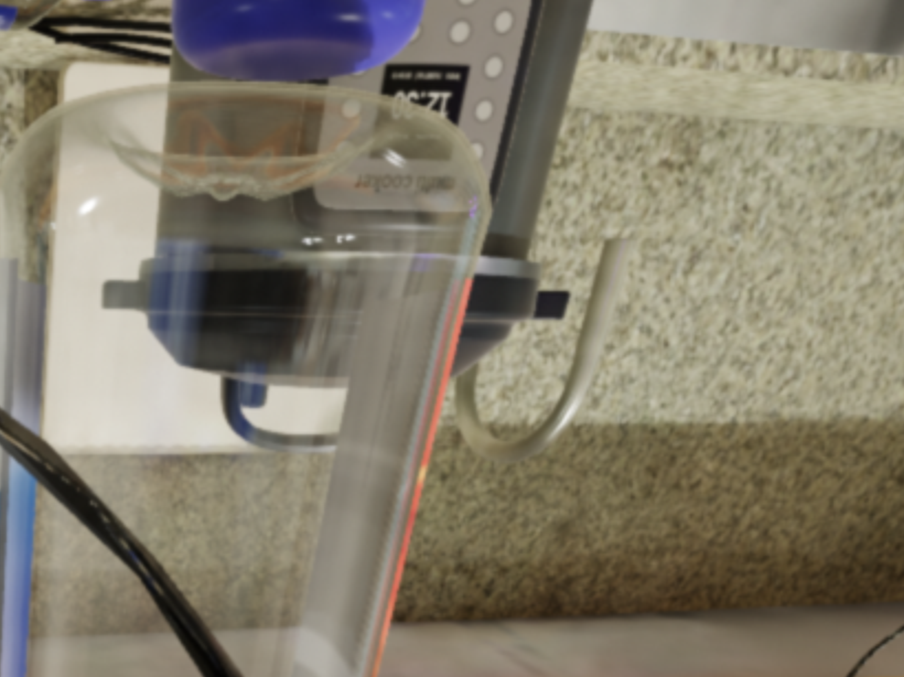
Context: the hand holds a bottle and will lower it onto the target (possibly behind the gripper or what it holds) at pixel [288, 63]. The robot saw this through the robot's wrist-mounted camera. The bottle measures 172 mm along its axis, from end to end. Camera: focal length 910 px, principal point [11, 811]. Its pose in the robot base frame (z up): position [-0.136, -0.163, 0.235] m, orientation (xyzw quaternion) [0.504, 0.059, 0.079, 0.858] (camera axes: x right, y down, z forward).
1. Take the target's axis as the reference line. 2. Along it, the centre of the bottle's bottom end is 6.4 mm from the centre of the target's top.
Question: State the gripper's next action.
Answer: Tilt the bottle's tail end 3 degrees away from the camera, pivoting on its leading end. Move the bottle 5.7 mm right. Then guide it straight on.

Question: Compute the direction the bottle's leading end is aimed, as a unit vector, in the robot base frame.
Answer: [0.03, -0.03, -1.00]

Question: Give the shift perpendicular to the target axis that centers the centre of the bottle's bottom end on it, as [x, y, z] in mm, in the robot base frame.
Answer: [5.0, 2.8, 0.0]

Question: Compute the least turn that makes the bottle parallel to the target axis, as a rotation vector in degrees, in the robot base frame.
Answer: [2, 2, 0]

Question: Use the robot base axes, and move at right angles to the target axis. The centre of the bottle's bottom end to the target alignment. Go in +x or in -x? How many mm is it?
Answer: +x, 5.0 mm
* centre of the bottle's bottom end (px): [236, 126]
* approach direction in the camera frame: [0.02, -0.87, -0.48]
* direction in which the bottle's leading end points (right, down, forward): [0.05, -0.89, -0.45]
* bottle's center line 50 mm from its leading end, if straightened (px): [191, 513]
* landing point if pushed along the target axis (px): [243, 65]
